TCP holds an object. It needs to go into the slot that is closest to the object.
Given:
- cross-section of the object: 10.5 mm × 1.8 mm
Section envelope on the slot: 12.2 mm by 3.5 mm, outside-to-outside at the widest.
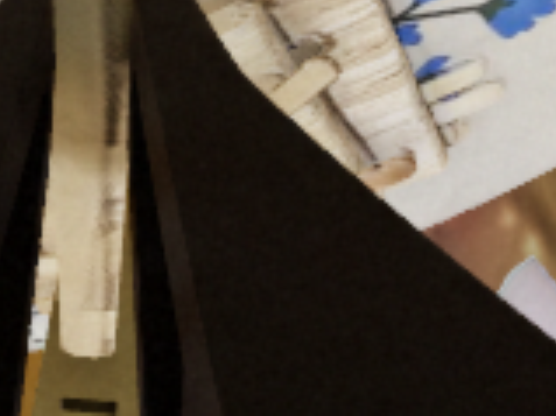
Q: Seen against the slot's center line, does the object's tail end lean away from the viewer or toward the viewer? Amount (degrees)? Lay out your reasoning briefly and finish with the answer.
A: Leading end at (87, 353)
50 mm back along its center line: (89, 253)
If it were straight, that would be at (83, 217)
The difference has a component of 34.0 px toward the viewer
At about 4.46 px/mm, that's 34.0 / 4.46 = 7.6 mm
Its tail end leans asin(7.6 / 50) = 9° that way, so its leading end points away from the viewer
=> toward, 9 degrees

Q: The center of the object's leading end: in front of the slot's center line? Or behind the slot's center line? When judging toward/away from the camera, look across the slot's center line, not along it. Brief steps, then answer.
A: Leading end at (87, 353), slot at (88, 406)
Gap along the axis ≈ 20.8 mm
Pushed straight in, it lands at (89, 395)
Its miss has a component of 10.7 px away from the viewer
Scale that way ≈ 3.65 px/mm
Offset = 10.7 / 3.65 = 2.9 mm
=> behind

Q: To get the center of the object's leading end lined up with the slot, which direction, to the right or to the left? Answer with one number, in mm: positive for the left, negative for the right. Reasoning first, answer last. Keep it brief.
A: Leading end at (87, 353), slot at (88, 406)
Gap along the axis ≈ 20.8 mm
Pushed straight in, it lands at (89, 395)
Its miss has a component of 0.8 px to the right
Scale that way ≈ 4.66 px/mm
Offset = 0.8 / 4.66 = 0.2 mm
=> +0.2

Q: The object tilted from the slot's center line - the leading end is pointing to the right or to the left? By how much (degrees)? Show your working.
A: Leading end at (87, 353)
50 mm back along its center line: (89, 253)
If it were straight, that would be at (83, 217)
The difference has a component of 4.3 px to the right
At about 6.05 px/mm, that's 4.3 / 6.05 = 0.7 mm
Its tail end leans asin(0.7 / 50) = 1° that way, so its leading end points to the left
=> left, 1 degree
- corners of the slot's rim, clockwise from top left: (61, 397), (117, 401), (116, 414), (59, 410)
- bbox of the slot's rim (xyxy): [59, 397, 117, 414]
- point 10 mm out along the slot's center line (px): (88, 387)
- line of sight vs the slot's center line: 26 degrees
